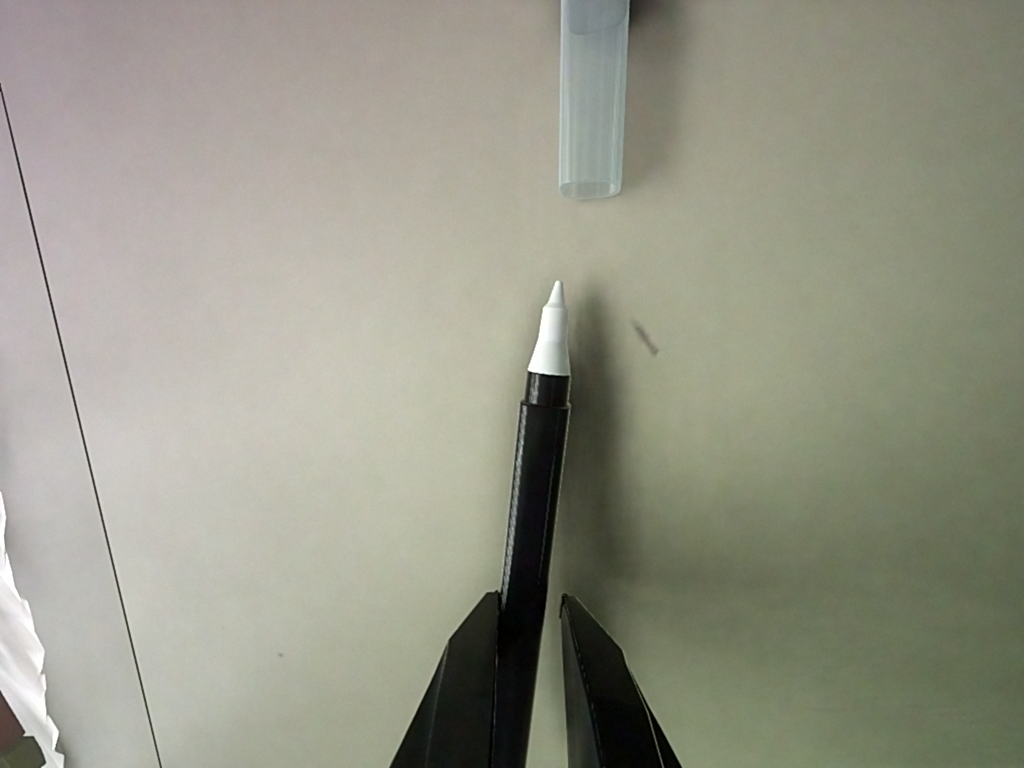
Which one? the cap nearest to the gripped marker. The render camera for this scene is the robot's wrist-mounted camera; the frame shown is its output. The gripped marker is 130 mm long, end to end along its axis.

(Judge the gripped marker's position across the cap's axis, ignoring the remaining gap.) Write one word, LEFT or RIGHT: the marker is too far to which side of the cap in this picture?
LEFT
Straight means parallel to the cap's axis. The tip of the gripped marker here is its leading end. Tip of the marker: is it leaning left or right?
Right.
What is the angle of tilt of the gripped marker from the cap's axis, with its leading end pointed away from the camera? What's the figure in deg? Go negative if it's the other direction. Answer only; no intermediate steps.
5
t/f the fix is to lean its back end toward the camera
false
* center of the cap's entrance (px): [590, 190]
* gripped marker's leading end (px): [559, 279]
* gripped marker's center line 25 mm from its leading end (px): [544, 410]
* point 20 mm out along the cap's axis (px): [586, 307]
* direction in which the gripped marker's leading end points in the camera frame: [0.10, -0.99, -0.14]
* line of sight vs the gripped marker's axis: 81°
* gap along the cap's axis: 15 mm
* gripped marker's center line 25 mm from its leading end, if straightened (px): [557, 408]
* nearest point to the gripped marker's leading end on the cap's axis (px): [587, 278]
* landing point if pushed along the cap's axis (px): [560, 192]
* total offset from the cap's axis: 5 mm
